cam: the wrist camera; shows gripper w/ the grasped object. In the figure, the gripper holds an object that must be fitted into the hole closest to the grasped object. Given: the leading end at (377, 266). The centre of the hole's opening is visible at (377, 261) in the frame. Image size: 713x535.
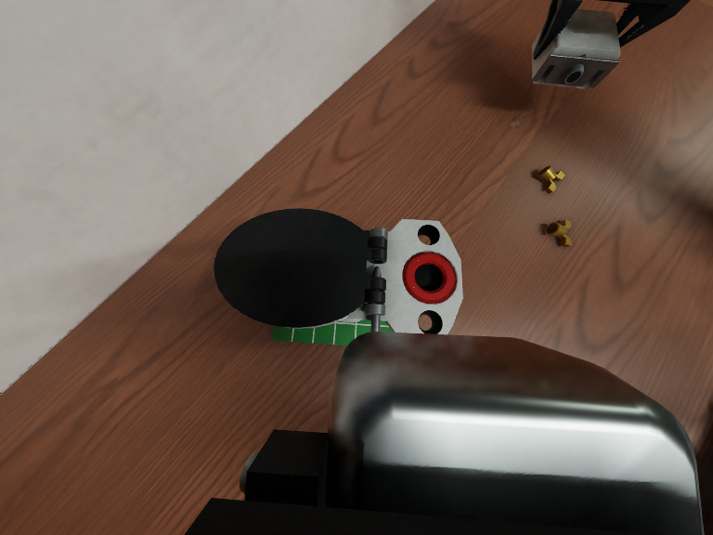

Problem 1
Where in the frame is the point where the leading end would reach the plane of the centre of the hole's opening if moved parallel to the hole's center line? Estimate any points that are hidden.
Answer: (377, 262)

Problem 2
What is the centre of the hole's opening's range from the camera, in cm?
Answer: 14.5 cm

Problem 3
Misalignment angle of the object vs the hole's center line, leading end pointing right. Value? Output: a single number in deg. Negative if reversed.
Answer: -1

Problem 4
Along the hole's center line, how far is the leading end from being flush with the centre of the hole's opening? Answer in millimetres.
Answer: 2.9 mm

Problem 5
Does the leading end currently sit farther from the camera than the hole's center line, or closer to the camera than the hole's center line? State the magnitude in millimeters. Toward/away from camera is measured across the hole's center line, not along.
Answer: Can't tell exactly from this view: probably between 5.0 mm closer and 7.0 mm farther. I'd look again from closer, or from another side.

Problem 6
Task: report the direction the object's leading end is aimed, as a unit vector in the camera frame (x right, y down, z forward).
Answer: [0.05, -0.97, 0.24]
